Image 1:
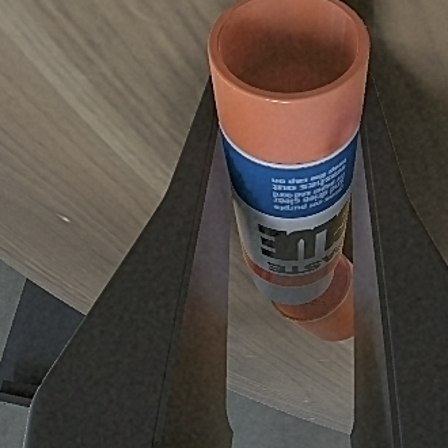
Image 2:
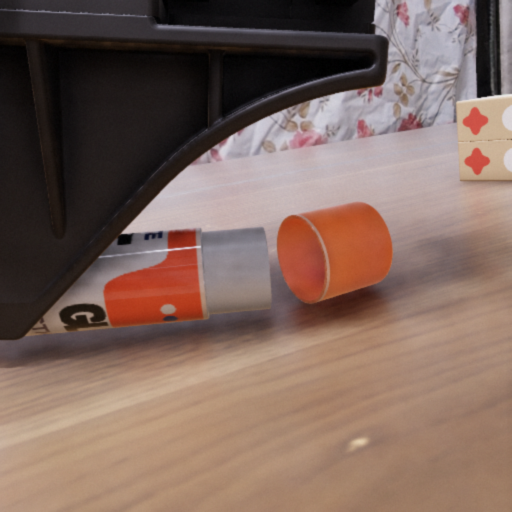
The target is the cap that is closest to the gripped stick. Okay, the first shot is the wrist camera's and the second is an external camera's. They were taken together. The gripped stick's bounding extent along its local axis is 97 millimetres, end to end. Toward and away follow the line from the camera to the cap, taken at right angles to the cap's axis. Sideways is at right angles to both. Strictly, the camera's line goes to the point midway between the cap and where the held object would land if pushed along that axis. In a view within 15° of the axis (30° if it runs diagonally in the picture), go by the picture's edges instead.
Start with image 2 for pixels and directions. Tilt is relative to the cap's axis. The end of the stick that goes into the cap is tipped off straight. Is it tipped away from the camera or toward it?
toward

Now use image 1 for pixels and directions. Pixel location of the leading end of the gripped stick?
(292, 268)

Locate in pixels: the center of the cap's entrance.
(309, 281)

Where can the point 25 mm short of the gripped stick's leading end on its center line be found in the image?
(292, 232)

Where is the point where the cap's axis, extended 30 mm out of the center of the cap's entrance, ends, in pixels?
(264, 241)

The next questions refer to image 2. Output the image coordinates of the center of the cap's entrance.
(300, 259)

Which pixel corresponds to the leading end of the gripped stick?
(266, 267)

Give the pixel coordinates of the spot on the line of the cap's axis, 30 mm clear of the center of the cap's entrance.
(210, 283)

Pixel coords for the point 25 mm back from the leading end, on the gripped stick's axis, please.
(180, 275)

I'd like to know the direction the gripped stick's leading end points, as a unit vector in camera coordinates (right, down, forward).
[0.99, -0.09, 0.06]

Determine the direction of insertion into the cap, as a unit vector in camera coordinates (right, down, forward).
[0.87, -0.22, 0.45]

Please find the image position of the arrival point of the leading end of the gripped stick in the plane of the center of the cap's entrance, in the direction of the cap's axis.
(300, 258)

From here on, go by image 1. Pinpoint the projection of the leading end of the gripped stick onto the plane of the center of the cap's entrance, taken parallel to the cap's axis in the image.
(308, 282)

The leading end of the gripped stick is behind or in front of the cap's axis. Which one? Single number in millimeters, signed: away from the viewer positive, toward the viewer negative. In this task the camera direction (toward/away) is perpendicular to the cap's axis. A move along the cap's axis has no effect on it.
-0.2
